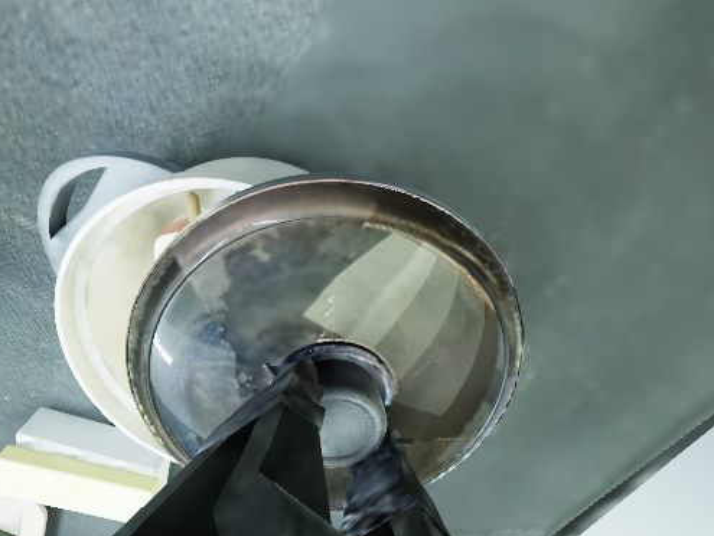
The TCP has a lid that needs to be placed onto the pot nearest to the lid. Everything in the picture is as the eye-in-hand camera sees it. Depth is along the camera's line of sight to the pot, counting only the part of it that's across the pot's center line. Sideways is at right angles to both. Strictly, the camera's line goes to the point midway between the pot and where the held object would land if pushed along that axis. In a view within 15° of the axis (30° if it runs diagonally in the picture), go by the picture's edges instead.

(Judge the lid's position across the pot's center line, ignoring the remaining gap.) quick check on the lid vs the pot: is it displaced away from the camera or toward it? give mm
toward the camera, 19.1 mm

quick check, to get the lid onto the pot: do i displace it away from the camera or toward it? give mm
away from the camera, 19.1 mm

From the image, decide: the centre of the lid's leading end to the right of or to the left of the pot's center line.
right

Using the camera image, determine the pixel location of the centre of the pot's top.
[226, 352]

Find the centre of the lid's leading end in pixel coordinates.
[329, 363]

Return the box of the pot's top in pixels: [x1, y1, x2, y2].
[54, 179, 400, 479]

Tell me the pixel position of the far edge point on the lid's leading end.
[274, 493]

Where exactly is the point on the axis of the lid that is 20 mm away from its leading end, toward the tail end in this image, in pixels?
[334, 404]

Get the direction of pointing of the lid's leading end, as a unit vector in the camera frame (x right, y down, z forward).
[-0.09, -0.49, 0.87]

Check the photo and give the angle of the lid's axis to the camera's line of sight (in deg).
34

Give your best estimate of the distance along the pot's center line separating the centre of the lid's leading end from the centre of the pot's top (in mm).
12.6

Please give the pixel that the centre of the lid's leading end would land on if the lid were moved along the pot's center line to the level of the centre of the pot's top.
[334, 341]

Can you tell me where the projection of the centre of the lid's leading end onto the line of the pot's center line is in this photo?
[214, 374]

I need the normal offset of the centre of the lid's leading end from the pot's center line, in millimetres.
37.0

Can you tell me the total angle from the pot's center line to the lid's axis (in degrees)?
10
